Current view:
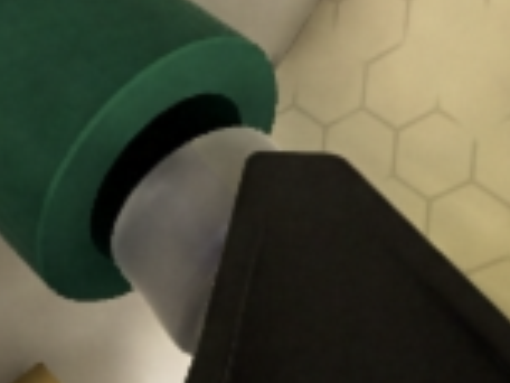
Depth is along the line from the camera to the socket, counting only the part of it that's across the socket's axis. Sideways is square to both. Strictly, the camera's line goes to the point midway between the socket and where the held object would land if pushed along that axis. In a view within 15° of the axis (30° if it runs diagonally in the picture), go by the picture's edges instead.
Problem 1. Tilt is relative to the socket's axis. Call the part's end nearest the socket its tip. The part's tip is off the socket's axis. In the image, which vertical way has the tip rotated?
Up
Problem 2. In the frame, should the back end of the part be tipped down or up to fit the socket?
up
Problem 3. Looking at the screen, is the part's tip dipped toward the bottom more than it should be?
No
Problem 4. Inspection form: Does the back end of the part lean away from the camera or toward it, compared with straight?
The back end leans 5° toward the camera.
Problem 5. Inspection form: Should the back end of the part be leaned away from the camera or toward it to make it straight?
The back end should be leaned 5° away from the camera.
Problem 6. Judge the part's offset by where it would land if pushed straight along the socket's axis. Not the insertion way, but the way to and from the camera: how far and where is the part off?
2.0 mm too far from the camera
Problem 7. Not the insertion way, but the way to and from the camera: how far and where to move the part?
2.0 mm closer to the camera
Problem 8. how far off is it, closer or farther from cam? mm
farther, 2.0 mm
